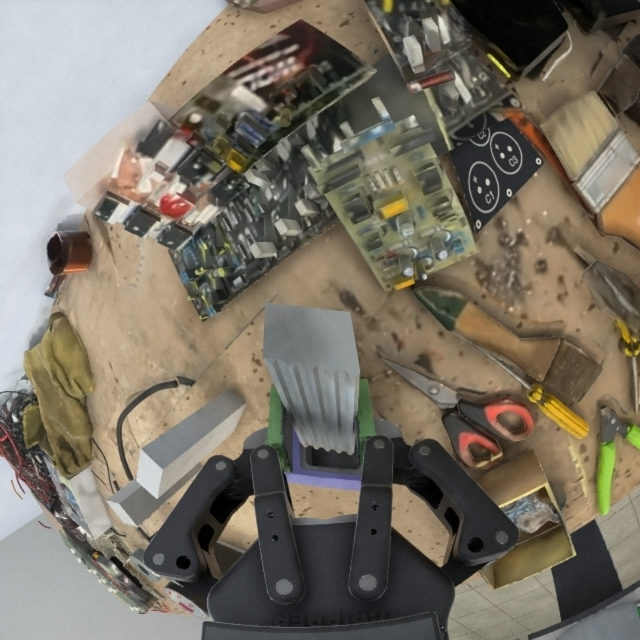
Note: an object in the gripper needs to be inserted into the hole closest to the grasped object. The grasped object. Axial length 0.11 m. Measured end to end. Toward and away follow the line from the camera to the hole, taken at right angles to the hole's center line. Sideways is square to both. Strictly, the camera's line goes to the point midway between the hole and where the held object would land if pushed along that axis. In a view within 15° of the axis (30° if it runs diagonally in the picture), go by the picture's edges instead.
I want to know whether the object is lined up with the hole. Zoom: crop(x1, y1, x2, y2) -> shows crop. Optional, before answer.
crop(150, 210, 460, 520)
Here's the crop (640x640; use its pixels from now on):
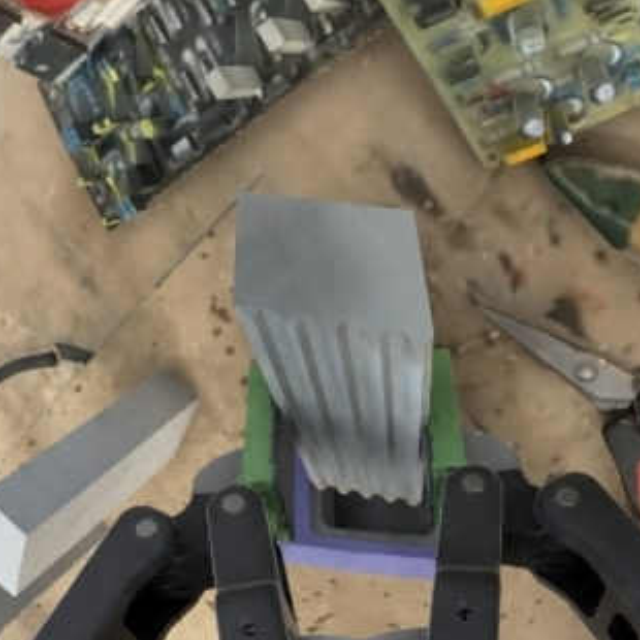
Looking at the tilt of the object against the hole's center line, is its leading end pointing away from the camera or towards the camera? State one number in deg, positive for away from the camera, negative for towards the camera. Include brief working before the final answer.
Leading end at (362, 456)
50 mm back along its center line: (350, 395)
If it were straight, that would be at (313, 368)
The difference has a component of 36.7 px towards the camera
At about 2.93 px/mm, that's 36.7 / 2.93 = 12.5 mm
Its tail end leans asin(12.5 / 50) = 14° that way, so its leading end points away from the camera
Answer: 14
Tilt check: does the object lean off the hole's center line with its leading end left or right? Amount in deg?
6 deg left
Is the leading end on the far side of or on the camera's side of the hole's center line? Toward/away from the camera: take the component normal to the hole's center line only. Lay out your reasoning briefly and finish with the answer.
Leading end at (362, 456), hole at (371, 491)
Gap along the axis ≈ 7.3 mm
Pushed straight in, it lands at (367, 466)
Its miss has a component of 24.1 px away from the camera
Scale that way ≈ 2.58 px/mm
Offset = 24.1 / 2.58 = 9.3 mm
Answer: Far side
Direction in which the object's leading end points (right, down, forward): [0.08, 0.62, 0.78]
